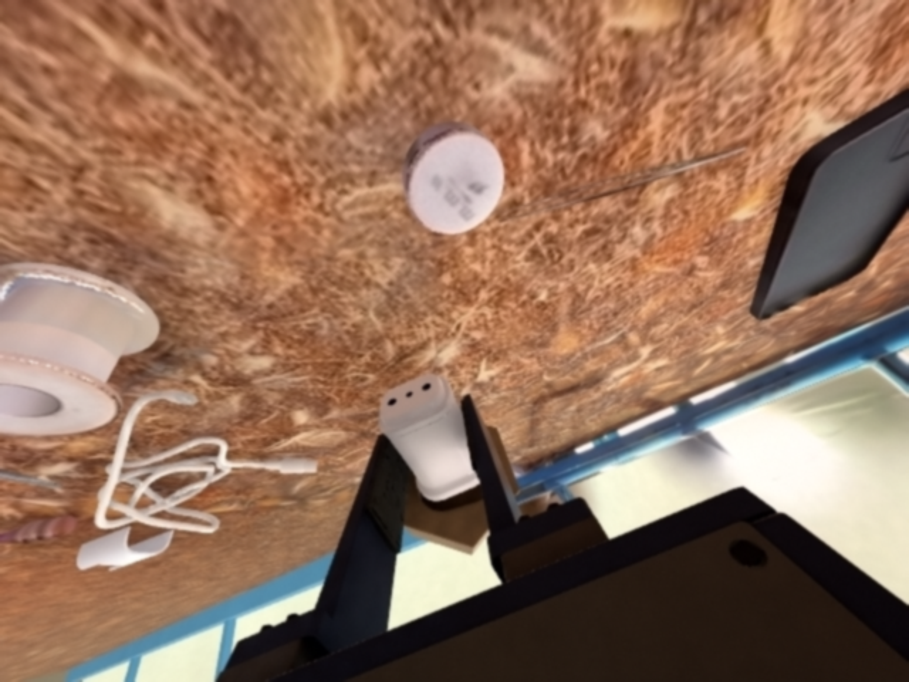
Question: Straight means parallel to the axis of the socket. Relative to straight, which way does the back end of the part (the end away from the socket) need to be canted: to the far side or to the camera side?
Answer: Camera side
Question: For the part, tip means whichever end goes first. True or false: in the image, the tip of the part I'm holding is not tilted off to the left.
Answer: True
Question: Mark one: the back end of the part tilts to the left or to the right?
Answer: left
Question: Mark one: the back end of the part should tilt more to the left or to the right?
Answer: right
